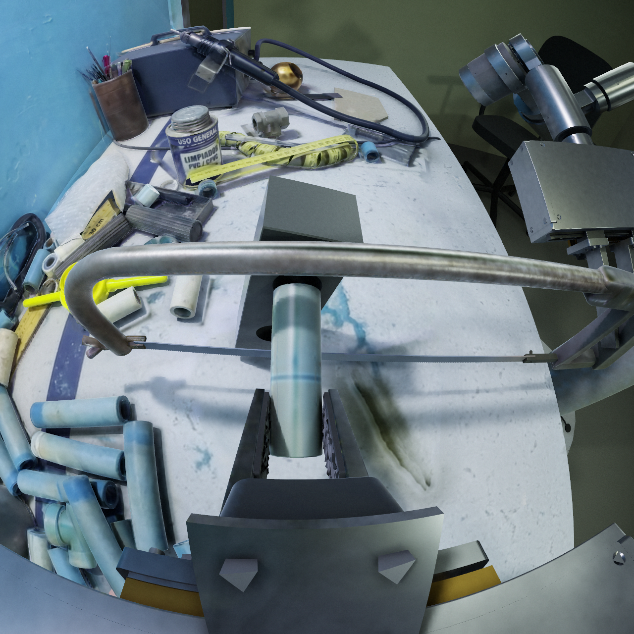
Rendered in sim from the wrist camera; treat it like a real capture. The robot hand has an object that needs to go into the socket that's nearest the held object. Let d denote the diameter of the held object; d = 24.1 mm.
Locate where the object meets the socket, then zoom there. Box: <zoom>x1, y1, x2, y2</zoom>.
<zoom>120, 230, 410, 520</zoom>
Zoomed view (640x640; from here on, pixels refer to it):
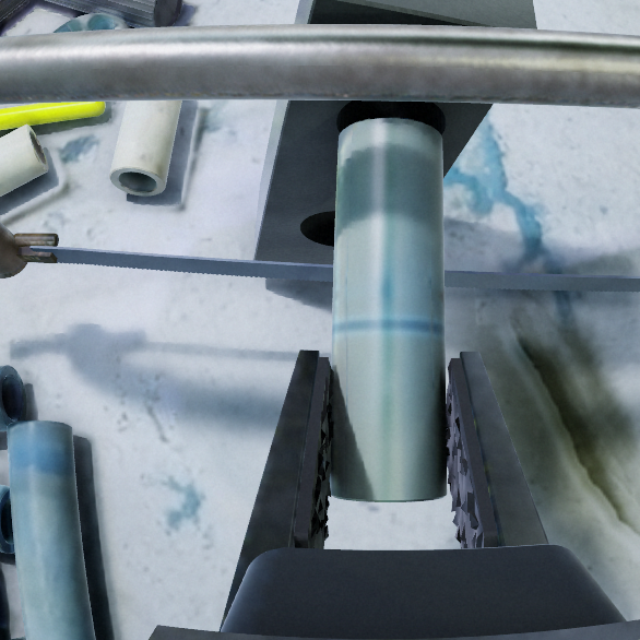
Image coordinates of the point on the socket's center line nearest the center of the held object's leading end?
[391, 138]
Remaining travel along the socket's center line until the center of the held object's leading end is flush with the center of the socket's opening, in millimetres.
3.9 mm
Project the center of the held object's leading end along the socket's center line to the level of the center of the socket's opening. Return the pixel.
[390, 124]
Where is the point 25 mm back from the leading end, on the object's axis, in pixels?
[389, 242]
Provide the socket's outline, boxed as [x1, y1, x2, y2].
[336, 91, 445, 153]
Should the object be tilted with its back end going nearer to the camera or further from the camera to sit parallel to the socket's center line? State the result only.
Nearer
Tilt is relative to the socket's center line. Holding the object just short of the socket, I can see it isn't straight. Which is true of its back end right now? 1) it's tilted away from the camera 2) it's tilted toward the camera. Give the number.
1
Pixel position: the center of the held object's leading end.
[390, 138]
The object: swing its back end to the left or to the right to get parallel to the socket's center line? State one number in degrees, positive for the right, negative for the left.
0
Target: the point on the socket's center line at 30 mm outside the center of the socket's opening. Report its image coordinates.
[390, 240]
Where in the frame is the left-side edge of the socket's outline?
[336, 124]
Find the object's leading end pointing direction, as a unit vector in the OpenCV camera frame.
[-0.01, -0.94, 0.33]
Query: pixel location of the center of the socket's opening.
[391, 124]
